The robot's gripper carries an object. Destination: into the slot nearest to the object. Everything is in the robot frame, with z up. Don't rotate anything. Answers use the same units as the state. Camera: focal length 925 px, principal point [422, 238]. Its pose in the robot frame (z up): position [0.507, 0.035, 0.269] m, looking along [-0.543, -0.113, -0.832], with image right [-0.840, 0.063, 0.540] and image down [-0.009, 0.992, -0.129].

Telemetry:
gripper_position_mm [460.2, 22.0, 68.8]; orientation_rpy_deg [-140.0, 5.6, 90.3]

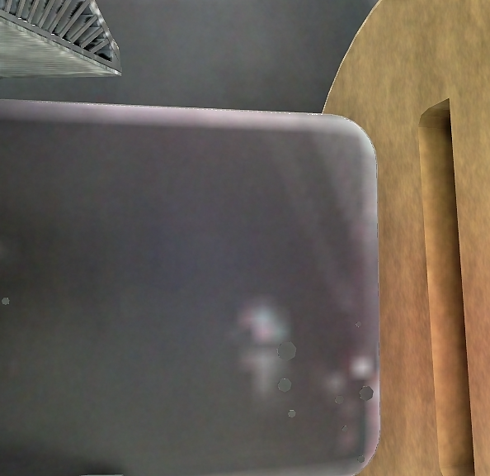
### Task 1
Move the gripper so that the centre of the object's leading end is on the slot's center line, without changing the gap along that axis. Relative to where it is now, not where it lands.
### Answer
[0.0, 0.1, 9.4]
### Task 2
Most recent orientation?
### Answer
[-140.0, 5.6, 90.3]
